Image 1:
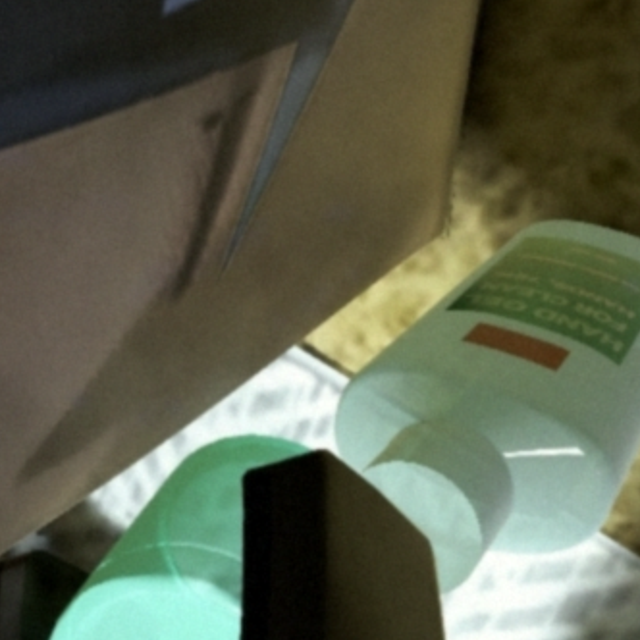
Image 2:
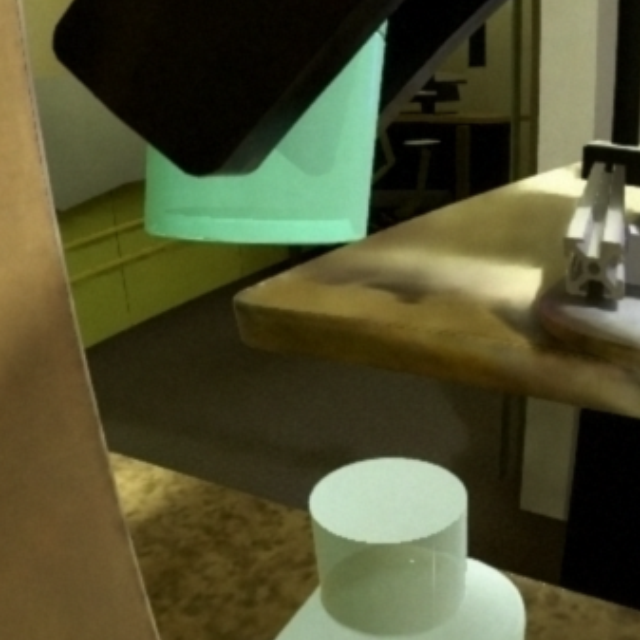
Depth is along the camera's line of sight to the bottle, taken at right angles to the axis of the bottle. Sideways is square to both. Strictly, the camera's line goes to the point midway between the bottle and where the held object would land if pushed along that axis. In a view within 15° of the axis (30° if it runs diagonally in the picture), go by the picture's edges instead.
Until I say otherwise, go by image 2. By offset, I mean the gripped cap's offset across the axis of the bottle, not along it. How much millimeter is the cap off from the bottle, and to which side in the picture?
11.9 mm to the left
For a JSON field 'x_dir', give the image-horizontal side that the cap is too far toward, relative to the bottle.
left
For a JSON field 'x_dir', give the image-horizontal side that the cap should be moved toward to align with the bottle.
right
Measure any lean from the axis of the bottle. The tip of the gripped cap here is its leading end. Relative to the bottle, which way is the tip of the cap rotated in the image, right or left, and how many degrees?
Left, 8 degrees
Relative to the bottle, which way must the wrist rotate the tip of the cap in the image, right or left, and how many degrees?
Right, 8 degrees
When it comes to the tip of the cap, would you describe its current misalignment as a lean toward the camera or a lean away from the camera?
Toward
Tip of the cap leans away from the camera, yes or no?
No
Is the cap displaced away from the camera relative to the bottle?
Yes
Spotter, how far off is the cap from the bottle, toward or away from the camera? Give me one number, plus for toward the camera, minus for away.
-6.3 mm
